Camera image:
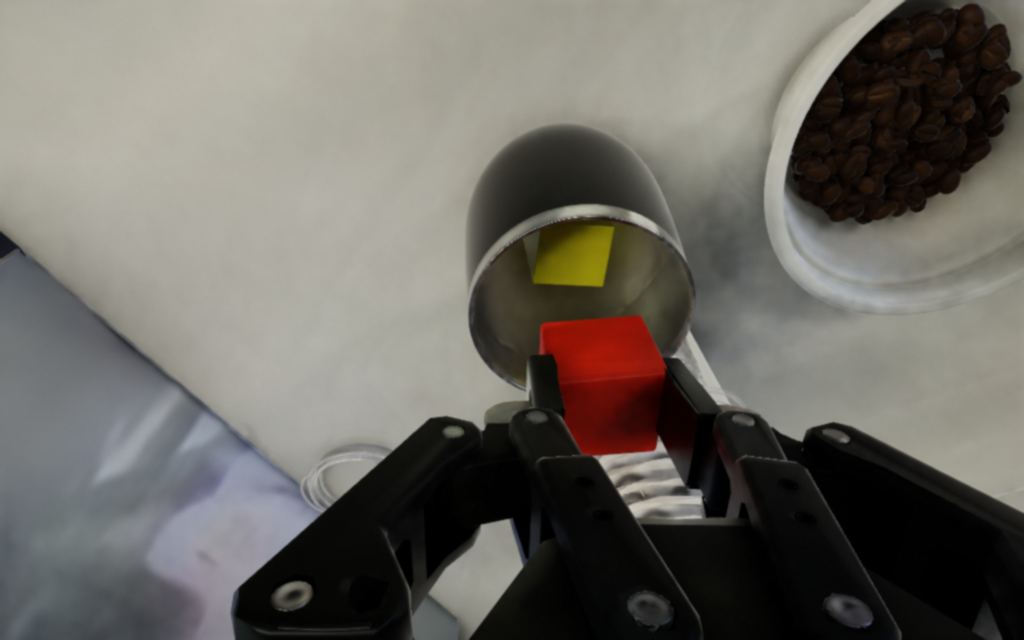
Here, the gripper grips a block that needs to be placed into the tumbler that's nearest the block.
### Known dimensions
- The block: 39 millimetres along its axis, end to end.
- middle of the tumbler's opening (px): (581, 318)
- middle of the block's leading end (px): (587, 352)
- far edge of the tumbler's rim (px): (597, 396)
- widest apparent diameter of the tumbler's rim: 220 px
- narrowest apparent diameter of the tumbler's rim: 177 px
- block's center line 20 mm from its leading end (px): (595, 388)
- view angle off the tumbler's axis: 36 degrees
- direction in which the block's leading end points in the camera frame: [-0.01, -0.53, 0.85]
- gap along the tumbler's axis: 4.7 mm
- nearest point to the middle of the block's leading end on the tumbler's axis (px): (583, 326)
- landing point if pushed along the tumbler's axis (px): (585, 344)
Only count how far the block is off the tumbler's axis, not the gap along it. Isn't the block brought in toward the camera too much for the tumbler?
No
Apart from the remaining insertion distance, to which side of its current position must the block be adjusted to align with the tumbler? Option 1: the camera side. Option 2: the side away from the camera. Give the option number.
1
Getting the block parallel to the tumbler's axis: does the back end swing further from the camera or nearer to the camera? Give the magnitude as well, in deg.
3 degrees further
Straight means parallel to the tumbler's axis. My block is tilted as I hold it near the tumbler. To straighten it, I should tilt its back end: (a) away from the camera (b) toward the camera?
a
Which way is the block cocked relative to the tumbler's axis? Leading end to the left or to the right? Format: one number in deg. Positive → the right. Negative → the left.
-1
